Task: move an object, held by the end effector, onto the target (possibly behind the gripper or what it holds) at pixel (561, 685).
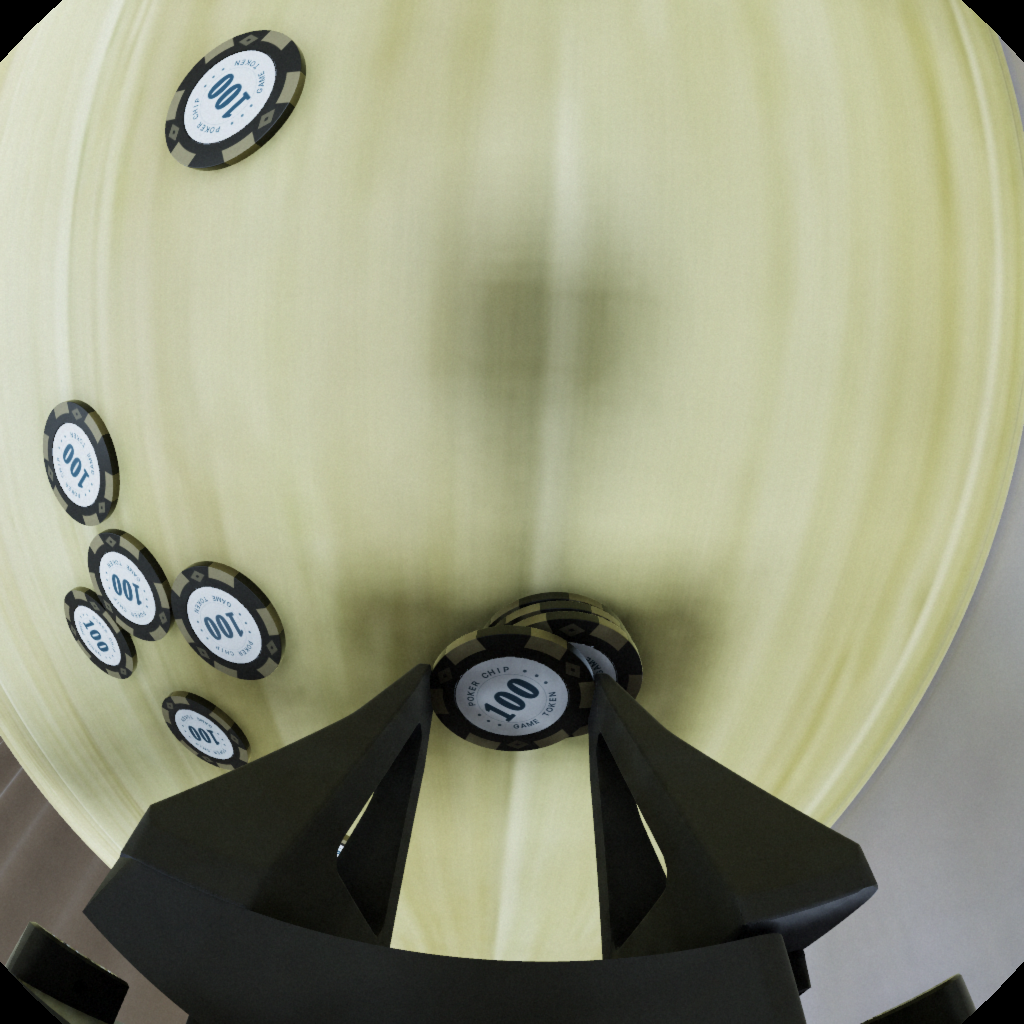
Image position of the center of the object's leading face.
(512, 690)

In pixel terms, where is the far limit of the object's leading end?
(515, 742)

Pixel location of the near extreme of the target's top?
(563, 617)

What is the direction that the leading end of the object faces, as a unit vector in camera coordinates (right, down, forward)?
[0.03, -0.37, 0.93]

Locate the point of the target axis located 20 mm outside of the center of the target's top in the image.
(566, 747)

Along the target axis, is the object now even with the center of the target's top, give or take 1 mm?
yes

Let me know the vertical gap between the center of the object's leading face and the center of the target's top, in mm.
0.7

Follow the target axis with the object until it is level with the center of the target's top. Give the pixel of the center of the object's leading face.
(512, 688)

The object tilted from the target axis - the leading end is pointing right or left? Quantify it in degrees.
0.0°

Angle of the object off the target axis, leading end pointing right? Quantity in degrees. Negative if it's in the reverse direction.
0.0

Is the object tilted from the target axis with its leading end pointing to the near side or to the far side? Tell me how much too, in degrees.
0.5° to the near side

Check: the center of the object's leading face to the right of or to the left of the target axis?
left

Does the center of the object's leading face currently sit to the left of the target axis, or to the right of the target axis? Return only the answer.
left

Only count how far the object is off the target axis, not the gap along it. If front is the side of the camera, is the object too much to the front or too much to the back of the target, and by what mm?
Too much to the back, 0.7 mm.

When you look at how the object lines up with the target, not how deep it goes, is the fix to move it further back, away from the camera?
No
